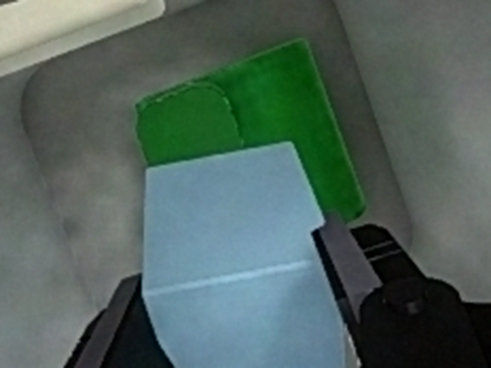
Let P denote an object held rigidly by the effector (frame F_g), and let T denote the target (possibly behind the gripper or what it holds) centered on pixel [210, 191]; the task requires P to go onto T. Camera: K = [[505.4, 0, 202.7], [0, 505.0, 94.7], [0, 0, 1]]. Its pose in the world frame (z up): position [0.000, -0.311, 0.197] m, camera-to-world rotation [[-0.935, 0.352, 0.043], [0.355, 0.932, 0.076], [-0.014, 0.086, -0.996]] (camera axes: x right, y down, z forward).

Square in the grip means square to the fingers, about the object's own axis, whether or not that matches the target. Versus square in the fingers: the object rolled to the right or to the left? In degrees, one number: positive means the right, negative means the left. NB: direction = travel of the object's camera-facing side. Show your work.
Across its leading end, its midline runs from (160,220) to (297,194)
Square in the fingers, that would run from (164,229) to (295,185)
So it's rolled about 11° to the right
So: 11
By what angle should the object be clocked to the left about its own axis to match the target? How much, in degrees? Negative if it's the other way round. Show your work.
Across its leading end, its midline runs from (160,220) to (297,194)
Matched to the target, that would run from (163,229) to (295,185)
So it's rolled about 10° to the right
So: 10
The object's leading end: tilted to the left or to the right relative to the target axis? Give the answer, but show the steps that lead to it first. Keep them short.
Leading end at (228,207)
30 mm back along its center line: (246,306)
If it were straight, that would be at (234,253)
The difference has a component of 10.0 px to the right
At about 4.94 px/mm, that's 10.0 / 4.94 = 2.0 mm
Its back end leans asin(2.0 / 30) = 4° that way, so its leading end points to the left
So: Left
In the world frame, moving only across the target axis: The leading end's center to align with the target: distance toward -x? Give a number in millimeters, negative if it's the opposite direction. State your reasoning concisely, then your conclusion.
Move to the right ≈ -4.8 mm, along [-0.96, 0.30, 0.00]
Move away from the viewer ≈ 0.2 mm, along [0.30, 0.96, 0.00]
x: -4.8 × -0.96 + 0.2 × 0.3 = 4.7 mm
So: -4.7
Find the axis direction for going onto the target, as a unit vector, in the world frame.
[0.00, 0.00, -1.00]
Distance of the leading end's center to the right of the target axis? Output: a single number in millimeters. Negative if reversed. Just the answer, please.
4.8
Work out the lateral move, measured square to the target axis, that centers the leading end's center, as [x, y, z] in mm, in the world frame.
[4.7, -1.2, 0.0]
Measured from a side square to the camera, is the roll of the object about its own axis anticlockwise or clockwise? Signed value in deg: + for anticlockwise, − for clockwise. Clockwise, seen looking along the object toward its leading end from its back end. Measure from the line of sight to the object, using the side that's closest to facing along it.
0
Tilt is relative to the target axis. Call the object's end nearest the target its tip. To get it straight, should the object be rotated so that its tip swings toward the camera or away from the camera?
Away from the camera
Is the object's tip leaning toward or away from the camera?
It's leaning toward the camera.
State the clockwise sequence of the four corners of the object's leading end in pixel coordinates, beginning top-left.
(144,166), (292,139), (302,243), (173,266)
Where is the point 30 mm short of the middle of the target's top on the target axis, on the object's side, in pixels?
(210,226)
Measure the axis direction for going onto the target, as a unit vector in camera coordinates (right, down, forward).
[0.01, -0.09, 1.00]
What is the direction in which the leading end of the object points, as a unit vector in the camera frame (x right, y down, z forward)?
[-0.08, -0.49, 0.87]
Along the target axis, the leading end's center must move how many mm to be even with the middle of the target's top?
17.1 mm
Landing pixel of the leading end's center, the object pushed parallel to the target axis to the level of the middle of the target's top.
(226,189)
